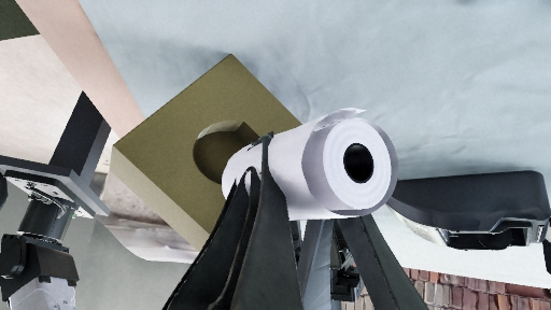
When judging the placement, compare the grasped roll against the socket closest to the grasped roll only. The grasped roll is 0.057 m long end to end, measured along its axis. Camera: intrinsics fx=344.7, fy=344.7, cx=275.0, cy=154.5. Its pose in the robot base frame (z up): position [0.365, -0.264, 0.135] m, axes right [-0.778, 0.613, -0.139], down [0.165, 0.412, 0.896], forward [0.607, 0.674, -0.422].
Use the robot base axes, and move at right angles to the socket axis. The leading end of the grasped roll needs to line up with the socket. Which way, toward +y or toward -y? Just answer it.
-y
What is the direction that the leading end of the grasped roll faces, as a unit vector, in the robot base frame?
[0.93, 0.33, -0.14]
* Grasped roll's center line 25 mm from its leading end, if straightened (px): (290, 164)
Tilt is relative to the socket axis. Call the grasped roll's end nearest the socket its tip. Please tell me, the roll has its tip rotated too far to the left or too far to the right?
Too far to the left.
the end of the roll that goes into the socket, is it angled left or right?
left
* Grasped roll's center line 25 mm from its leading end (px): (294, 175)
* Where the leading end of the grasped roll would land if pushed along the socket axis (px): (241, 195)
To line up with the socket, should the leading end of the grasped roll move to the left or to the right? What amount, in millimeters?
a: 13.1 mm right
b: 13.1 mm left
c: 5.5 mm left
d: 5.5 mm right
c
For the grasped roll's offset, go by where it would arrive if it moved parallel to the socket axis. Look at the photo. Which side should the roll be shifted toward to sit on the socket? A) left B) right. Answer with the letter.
A
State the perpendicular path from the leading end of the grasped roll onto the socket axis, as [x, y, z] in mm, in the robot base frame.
[3.8, -7.9, -20.5]
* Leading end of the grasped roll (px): (263, 181)
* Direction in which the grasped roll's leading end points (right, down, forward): [-0.50, 0.17, 0.85]
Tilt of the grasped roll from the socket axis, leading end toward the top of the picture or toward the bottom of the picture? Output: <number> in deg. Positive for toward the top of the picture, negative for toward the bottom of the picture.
8.7
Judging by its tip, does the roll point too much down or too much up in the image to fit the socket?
up
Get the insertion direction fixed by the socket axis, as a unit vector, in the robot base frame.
[0.90, 0.43, 0.00]
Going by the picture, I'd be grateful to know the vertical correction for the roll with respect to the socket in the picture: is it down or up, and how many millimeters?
Up, 21.6 mm
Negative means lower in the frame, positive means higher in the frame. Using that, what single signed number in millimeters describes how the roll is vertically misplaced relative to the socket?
-21.6 mm
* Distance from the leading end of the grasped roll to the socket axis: 22.3 mm
